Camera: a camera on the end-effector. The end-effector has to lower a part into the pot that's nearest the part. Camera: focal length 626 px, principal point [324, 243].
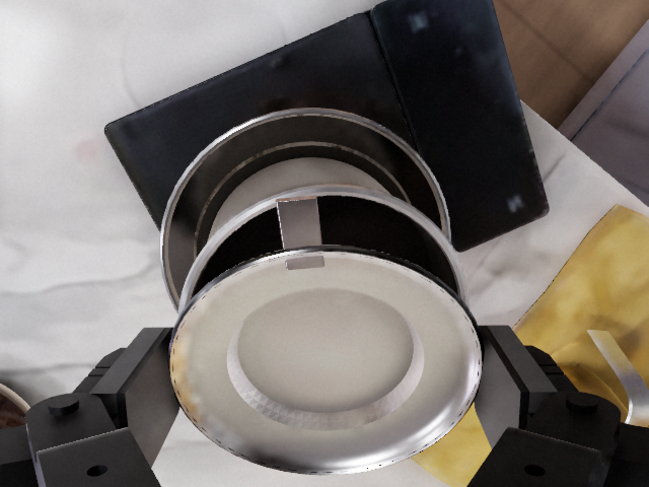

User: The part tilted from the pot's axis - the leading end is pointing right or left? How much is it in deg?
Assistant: 10 degrees right
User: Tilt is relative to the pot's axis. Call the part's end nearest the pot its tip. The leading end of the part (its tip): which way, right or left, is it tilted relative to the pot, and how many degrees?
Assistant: Right, 10°
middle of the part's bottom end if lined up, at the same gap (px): [332, 344]
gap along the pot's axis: 8.4 mm
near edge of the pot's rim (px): [296, 200]
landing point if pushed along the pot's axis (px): [321, 331]
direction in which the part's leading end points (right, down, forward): [0.01, -0.56, 0.83]
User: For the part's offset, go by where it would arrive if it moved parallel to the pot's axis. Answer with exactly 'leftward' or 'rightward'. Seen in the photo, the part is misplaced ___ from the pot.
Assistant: leftward
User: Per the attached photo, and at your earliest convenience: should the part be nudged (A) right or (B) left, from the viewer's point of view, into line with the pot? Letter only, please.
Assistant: A
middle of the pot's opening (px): [328, 327]
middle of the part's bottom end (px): [325, 348]
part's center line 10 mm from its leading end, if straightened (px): [330, 371]
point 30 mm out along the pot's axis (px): [346, 398]
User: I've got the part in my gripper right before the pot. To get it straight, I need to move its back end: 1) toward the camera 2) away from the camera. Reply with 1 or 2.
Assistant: 1
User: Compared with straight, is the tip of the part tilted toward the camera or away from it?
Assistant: The tip is tilted 11° toward the camera.
